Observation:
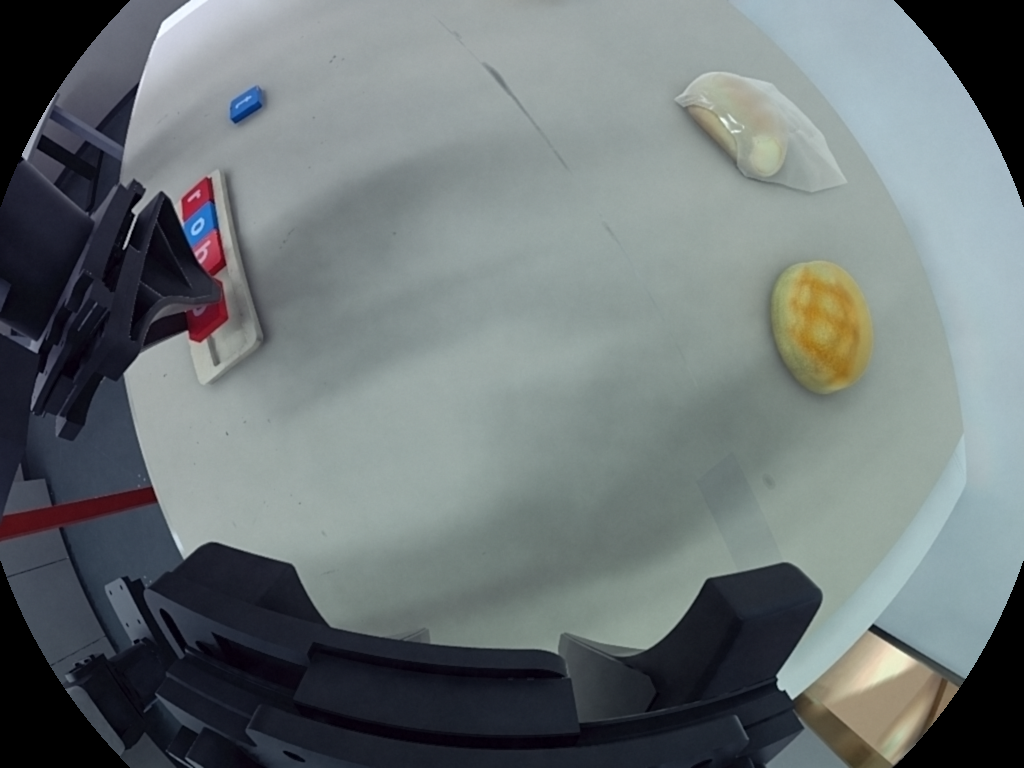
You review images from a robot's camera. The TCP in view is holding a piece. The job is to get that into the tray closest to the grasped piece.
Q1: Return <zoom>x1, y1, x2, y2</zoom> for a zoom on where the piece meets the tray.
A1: <zoom>120, 230, 330, 440</zoom>
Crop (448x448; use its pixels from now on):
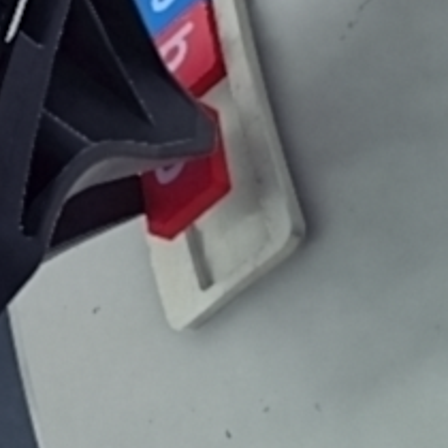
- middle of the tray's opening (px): (209, 173)
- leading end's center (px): (192, 174)
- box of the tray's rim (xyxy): [159, 61, 272, 294]
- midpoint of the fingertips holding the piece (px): (182, 168)
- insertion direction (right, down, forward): [-0.02, 0.06, 1.00]
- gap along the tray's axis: 12.1 mm
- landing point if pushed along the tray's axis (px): (216, 183)
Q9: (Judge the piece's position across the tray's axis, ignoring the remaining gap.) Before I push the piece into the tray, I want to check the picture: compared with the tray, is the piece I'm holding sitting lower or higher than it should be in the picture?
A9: lower
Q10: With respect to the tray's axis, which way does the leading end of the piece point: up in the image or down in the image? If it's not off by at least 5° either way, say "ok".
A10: ok
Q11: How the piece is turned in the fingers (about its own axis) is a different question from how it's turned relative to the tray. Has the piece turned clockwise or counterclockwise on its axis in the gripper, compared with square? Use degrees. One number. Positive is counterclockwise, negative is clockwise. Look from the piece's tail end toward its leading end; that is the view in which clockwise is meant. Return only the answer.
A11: -1
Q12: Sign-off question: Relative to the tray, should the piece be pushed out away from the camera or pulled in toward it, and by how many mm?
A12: Out away from the camera, 4.7 mm
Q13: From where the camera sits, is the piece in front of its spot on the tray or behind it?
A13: in front
